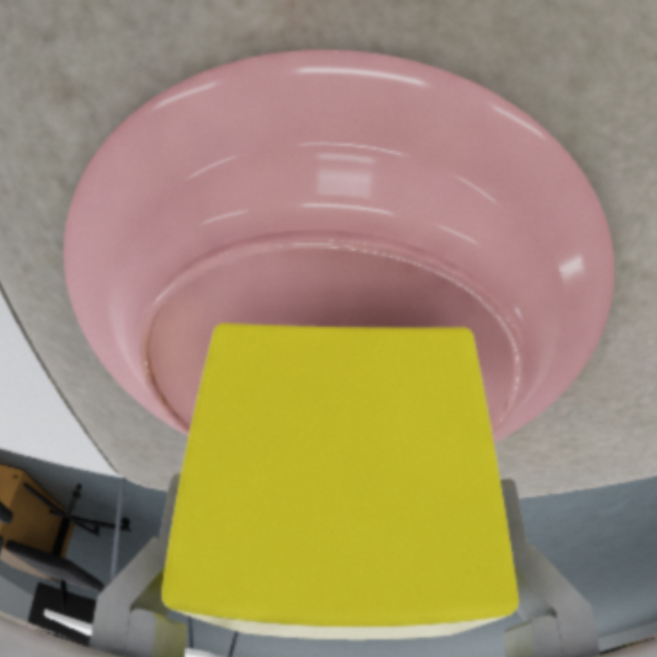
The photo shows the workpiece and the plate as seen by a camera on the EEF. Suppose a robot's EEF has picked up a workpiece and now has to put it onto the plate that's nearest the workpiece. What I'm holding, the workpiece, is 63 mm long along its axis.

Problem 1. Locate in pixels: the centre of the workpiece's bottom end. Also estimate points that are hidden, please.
(344, 393)

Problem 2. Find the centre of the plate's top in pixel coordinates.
(328, 396)

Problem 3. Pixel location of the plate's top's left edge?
(152, 378)

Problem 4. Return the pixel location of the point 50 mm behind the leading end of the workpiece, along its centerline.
(342, 578)

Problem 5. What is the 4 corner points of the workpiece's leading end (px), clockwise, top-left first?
(214, 318), (472, 323), (437, 439), (255, 437)

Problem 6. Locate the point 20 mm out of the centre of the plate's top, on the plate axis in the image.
(325, 450)

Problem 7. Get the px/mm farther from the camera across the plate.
1.8

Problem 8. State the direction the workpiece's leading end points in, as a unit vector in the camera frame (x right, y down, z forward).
[-0.04, -0.64, 0.77]

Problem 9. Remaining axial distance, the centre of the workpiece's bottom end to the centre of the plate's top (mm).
13.3 mm

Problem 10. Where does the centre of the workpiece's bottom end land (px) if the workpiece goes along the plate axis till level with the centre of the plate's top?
(345, 356)

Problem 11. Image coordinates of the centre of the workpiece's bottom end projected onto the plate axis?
(326, 431)

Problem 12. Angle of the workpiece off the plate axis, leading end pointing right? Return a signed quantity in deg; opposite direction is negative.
-1

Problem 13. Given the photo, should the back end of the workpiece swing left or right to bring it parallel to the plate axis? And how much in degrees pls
left, 1°

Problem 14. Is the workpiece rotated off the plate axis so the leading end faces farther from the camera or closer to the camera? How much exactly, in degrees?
closer, 5°

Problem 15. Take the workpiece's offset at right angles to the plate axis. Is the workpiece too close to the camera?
Yes.
